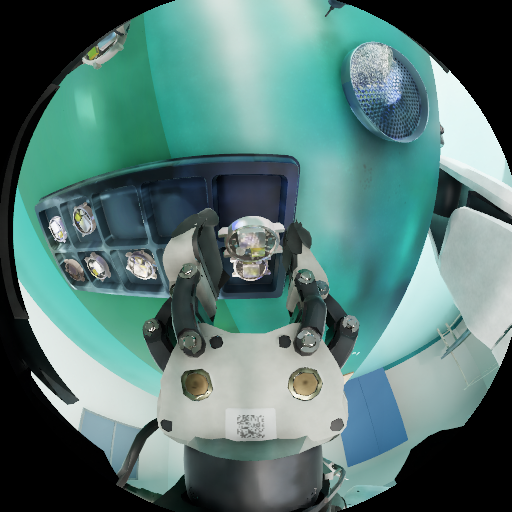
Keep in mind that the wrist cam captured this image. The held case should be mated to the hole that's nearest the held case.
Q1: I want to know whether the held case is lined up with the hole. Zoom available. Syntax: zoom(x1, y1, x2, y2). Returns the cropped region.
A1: zoom(200, 170, 340, 310)
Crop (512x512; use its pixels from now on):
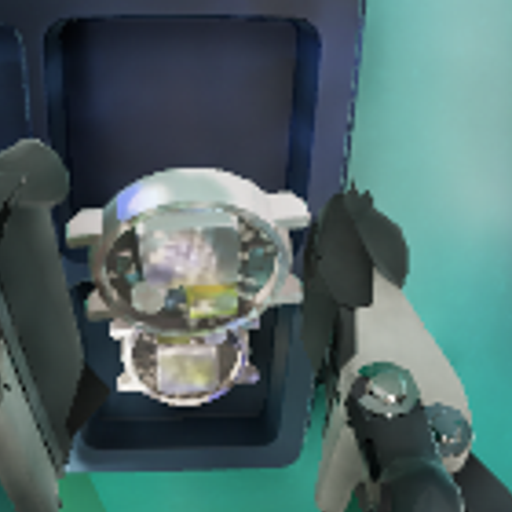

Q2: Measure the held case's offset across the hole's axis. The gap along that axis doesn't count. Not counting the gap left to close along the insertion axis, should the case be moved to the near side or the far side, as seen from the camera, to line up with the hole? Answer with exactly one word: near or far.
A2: near

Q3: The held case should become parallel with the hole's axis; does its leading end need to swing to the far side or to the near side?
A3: far side

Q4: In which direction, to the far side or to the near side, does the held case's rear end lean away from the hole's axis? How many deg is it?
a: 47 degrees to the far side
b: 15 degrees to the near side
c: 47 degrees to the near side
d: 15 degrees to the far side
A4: d

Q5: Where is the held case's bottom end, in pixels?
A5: (188,239)

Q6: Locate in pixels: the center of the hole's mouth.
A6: (181,147)

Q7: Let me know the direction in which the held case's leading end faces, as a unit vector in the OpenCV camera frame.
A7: [-0.07, -0.76, 0.65]

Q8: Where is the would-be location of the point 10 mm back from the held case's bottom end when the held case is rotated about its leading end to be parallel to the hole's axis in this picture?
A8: (191,265)

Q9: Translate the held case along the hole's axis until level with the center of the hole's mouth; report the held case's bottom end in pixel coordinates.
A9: (182,166)
